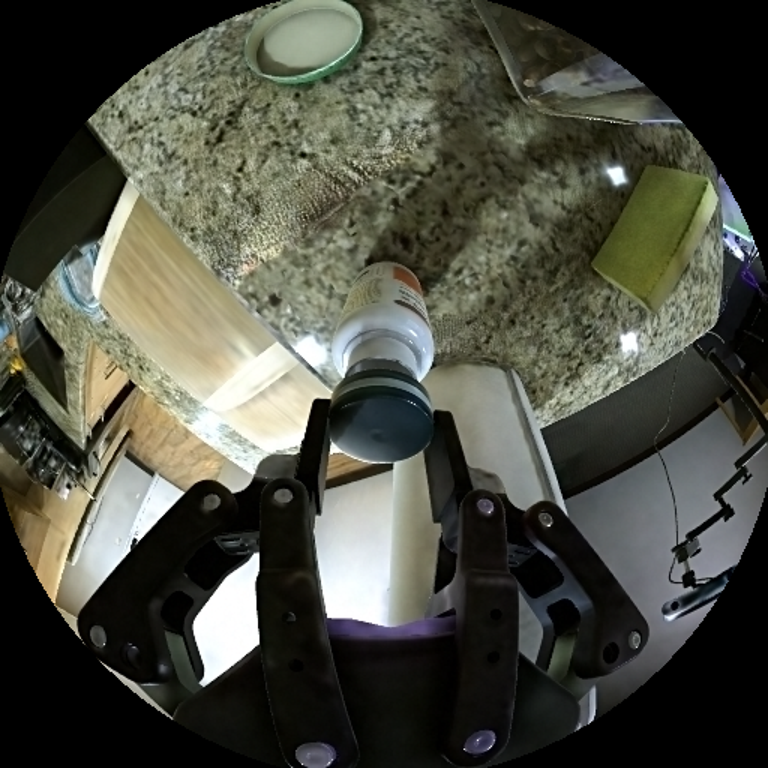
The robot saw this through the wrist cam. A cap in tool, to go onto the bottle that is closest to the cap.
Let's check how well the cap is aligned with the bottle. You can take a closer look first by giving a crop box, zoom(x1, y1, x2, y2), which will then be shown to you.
zoom(300, 320, 460, 480)
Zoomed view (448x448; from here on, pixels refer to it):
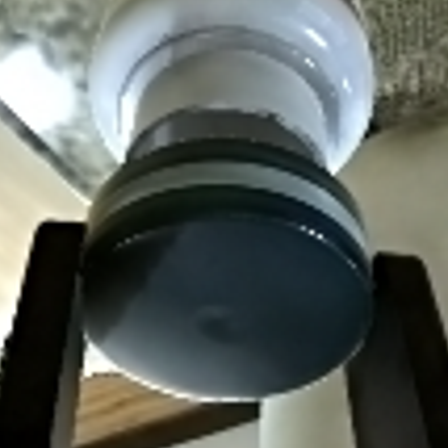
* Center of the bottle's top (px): (225, 188)
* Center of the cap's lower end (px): (225, 248)
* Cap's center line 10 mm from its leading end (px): (222, 302)
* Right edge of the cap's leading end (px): (365, 255)
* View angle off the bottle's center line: 42°
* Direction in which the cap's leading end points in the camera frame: [0.03, -0.65, 0.76]
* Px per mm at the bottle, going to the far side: 5.0
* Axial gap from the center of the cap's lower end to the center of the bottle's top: 11 mm
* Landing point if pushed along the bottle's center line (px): (228, 195)
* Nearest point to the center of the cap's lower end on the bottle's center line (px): (221, 240)
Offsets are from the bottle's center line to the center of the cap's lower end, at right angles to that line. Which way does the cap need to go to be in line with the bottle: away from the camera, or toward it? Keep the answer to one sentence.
It needs to go toward the camera.
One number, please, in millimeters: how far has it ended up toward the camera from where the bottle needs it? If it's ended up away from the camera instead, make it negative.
-2 mm
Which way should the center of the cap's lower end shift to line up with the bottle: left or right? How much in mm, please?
1 mm left
